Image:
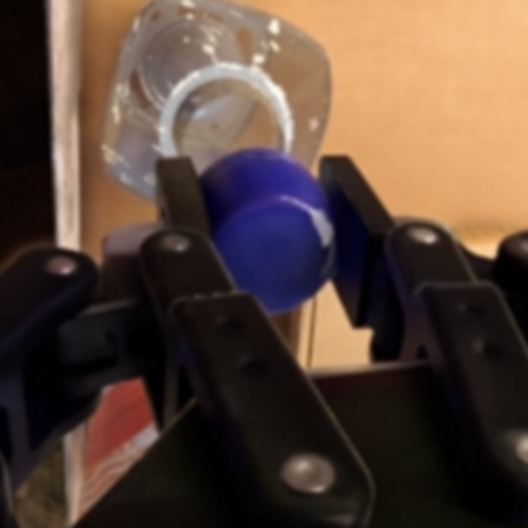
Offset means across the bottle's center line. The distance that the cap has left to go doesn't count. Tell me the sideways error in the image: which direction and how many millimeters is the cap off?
Right, 3.6 mm
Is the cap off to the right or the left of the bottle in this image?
The right
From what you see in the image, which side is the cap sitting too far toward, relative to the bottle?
The right
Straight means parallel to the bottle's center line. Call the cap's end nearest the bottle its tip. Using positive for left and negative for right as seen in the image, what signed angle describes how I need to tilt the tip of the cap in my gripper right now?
-4°
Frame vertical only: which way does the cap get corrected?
Toward the top
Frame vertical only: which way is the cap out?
Toward the bottom
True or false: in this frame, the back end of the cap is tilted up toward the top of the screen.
False
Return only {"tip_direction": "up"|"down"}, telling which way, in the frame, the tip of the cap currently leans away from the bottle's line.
{"tip_direction": "up"}
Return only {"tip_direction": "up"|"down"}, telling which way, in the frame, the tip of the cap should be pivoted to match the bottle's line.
{"tip_direction": "down"}
